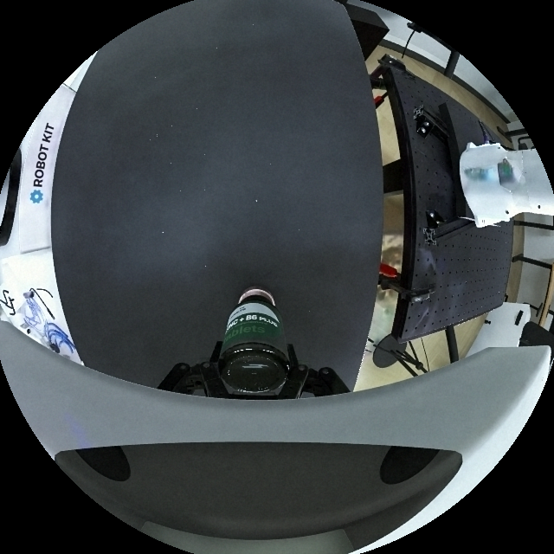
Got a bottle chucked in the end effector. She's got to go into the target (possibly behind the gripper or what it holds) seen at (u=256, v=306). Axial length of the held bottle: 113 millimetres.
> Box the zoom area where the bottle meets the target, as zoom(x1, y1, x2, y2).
zoom(190, 260, 330, 400)
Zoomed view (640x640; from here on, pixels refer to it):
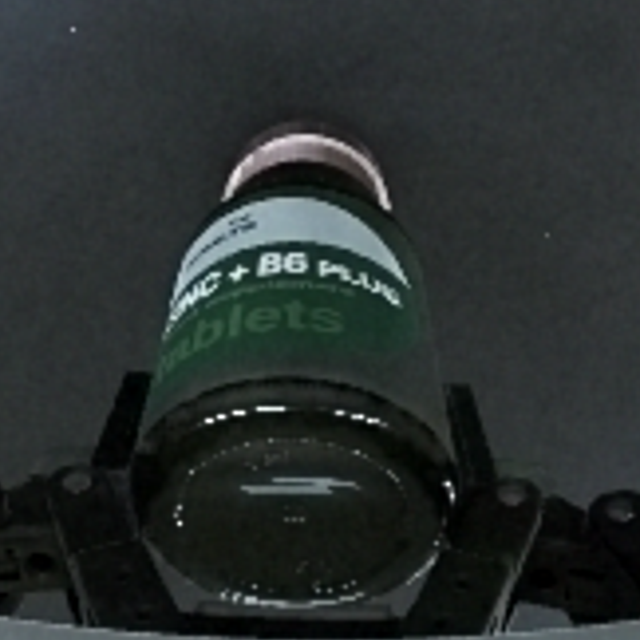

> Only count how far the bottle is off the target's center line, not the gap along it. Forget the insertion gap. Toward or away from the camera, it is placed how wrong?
Too much toward the camera

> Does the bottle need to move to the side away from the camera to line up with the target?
Yes

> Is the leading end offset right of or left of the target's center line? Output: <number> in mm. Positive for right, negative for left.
-0.4

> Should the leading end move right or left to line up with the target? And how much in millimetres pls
Right, 0.4 mm

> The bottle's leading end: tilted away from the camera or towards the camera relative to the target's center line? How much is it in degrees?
Towards, 6°

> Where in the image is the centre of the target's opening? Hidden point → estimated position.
(305, 214)

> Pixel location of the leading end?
(303, 233)

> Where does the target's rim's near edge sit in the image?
(307, 141)

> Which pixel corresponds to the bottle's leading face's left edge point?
(222, 230)

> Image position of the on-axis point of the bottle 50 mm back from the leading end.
(299, 333)

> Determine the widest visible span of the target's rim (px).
153 px

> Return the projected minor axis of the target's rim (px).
139 px

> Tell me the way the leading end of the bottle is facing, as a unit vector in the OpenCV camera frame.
[-0.07, -0.34, 0.94]

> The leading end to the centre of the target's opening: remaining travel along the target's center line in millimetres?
Hard to tell at this size: roughly 0 to 29 mm. A closer look would help.

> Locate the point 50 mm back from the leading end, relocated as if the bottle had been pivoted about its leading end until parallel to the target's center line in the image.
(302, 315)
